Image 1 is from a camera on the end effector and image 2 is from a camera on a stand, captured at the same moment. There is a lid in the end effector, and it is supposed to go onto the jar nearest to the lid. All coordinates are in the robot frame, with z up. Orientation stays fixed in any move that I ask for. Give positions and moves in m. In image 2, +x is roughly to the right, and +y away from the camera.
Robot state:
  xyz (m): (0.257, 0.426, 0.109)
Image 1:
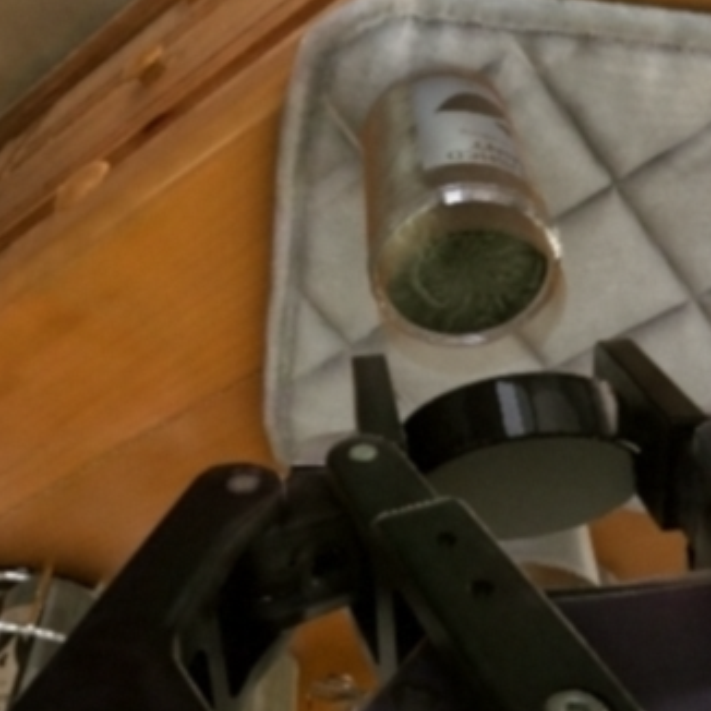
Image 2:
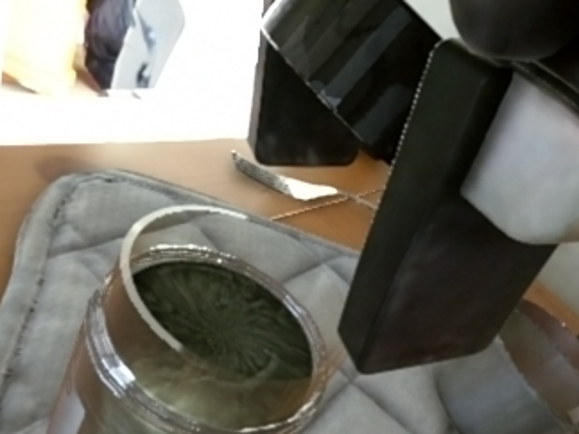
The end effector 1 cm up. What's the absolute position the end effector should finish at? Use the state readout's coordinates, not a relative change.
(0.257, 0.426, 0.119)

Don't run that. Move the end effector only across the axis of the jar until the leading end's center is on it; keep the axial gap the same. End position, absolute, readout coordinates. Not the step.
(0.251, 0.418, 0.109)
